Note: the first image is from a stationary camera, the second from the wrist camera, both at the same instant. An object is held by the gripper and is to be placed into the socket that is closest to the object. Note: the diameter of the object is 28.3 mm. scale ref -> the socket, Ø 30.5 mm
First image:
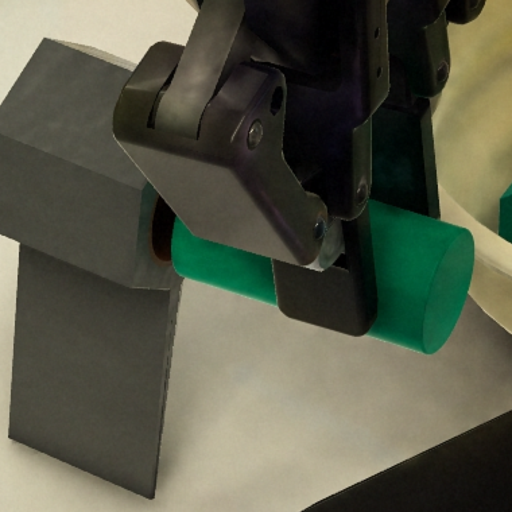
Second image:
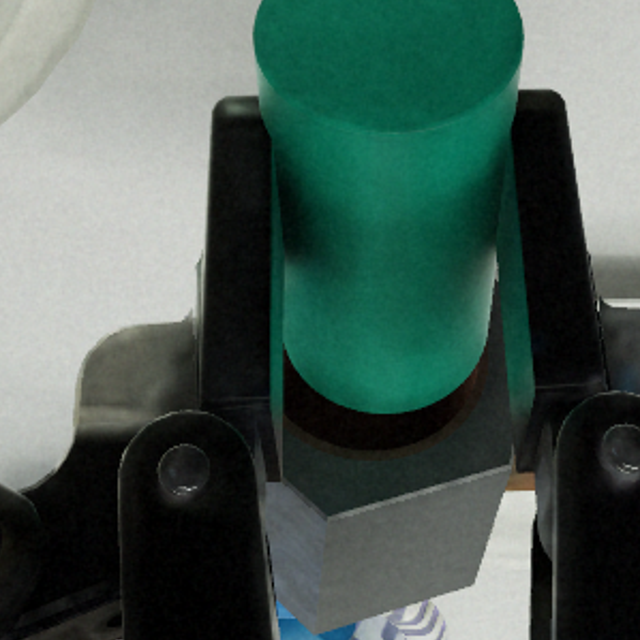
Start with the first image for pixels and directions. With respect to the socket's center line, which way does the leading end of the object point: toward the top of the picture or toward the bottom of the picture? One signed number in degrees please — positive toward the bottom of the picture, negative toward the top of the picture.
4
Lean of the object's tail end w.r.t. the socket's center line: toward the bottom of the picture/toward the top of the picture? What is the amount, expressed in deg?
Up, 4 degrees
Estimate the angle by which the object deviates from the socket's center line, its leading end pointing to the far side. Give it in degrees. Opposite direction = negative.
-2
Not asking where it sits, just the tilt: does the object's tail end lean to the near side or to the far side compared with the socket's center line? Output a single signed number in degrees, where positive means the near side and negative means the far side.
-2
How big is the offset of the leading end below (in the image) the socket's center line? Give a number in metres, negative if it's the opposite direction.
0.0028
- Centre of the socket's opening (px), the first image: (187, 195)
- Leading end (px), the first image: (199, 214)
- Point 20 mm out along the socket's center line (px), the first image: (267, 227)
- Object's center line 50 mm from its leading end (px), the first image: (408, 279)
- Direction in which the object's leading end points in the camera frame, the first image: [-0.89, -0.29, 0.36]
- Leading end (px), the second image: (385, 321)
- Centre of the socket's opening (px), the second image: (369, 349)
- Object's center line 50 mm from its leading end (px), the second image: (388, 85)
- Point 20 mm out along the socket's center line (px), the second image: (380, 267)
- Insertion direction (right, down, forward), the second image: [-0.10, 0.67, 0.73]
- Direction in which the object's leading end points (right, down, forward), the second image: [-0.03, 0.65, 0.76]
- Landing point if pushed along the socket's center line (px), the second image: (382, 336)
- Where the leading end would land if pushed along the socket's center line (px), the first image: (183, 207)
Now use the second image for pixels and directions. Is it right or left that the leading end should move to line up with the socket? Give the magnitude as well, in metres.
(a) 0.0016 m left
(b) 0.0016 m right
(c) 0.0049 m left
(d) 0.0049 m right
a
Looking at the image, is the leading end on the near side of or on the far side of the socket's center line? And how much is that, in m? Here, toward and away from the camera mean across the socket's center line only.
Far side, 0.0023 m
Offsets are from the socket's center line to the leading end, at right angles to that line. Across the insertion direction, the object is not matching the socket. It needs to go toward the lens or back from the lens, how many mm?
Toward the lens, 2.3 mm.
